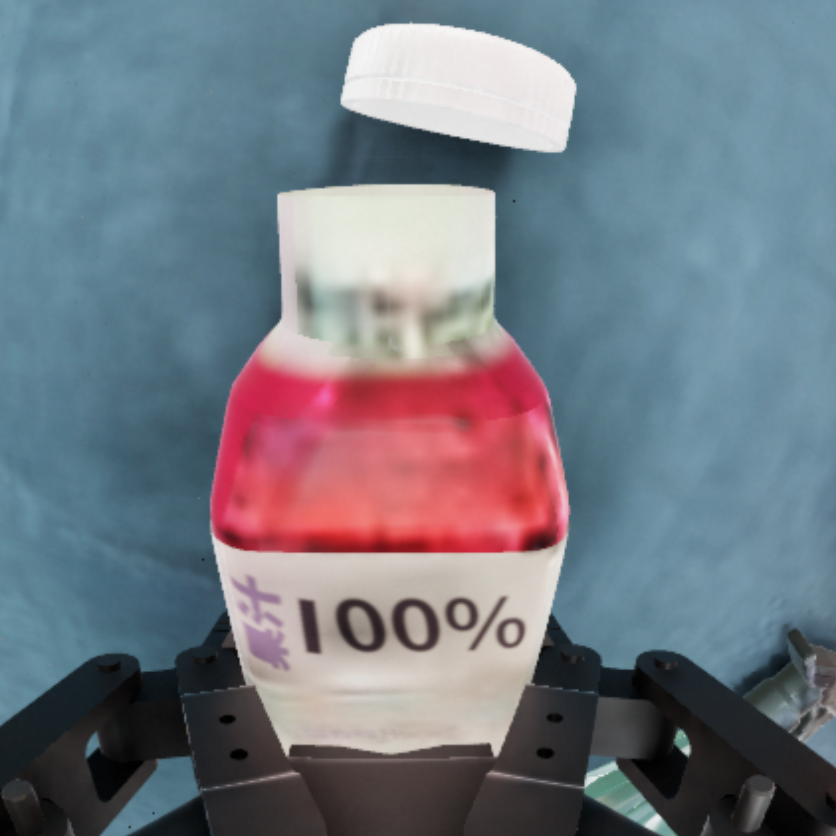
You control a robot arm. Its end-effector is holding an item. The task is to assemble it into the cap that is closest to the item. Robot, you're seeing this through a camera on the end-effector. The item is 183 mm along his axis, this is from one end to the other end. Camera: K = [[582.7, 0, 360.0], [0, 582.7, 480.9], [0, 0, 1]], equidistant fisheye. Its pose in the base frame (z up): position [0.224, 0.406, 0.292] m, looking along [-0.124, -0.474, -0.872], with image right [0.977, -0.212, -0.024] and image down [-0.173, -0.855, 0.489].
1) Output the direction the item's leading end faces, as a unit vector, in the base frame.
[0.19, 0.98, 0.06]
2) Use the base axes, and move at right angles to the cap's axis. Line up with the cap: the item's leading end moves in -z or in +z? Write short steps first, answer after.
Move right ≈ 8.6 mm, along [0.92, -0.38, 0.06]
Move away from the camera ≈ 13.1 mm, along [0.06, -0.02, -1.00]
z: 8.6 × 0.06 + 13.1 × -1.0 = -12.6 mm
Answer: -z
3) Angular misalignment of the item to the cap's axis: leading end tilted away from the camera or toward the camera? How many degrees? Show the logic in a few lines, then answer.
If it were straight, the item would be seen about 90° from end-on
It's seen about 94° from end-on
Its rear end leans 94 - 90 = 4° away from the camera, so its leading end points toward the camera
Answer: Toward, 4 degrees
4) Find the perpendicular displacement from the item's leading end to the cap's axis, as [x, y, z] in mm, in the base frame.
[8.7, -3.6, -12.6]
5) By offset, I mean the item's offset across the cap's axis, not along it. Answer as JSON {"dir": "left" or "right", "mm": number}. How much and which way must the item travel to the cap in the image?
{"dir": "right", "mm": 8.6}
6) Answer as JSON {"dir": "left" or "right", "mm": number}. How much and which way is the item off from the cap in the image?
{"dir": "left", "mm": 8.6}
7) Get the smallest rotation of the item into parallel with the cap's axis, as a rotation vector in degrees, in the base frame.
[-3, 1, -12]
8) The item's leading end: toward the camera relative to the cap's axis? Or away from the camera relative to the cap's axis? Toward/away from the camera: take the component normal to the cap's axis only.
Toward
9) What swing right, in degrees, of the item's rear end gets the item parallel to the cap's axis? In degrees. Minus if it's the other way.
-11
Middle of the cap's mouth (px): [453, 123]
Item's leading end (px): [386, 187]
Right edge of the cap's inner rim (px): [550, 148]
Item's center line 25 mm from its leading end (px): [387, 336]
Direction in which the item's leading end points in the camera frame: [-0.02, -0.84, -0.54]
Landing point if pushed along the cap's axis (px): [403, 102]
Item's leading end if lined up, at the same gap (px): [437, 197]
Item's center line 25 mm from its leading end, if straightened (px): [357, 336]
